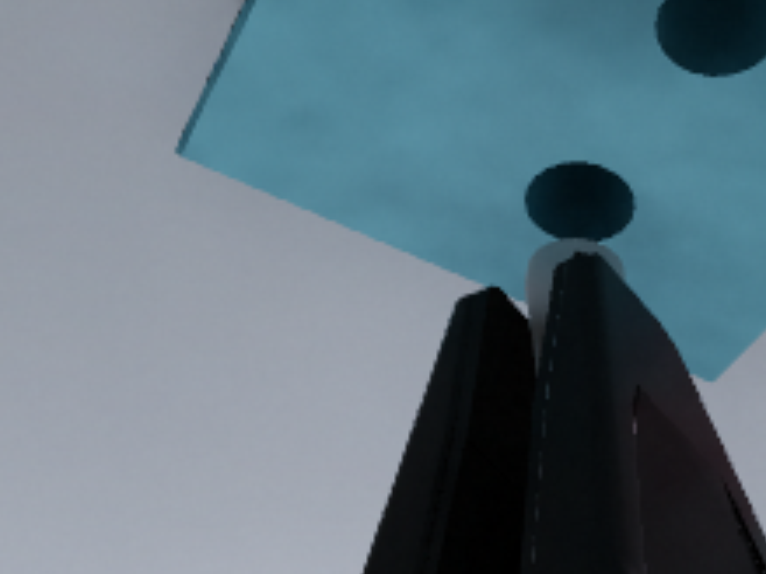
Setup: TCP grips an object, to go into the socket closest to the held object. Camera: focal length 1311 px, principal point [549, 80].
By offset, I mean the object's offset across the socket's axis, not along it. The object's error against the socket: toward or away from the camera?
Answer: Toward
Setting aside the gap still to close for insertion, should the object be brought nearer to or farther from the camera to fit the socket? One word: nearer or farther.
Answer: farther
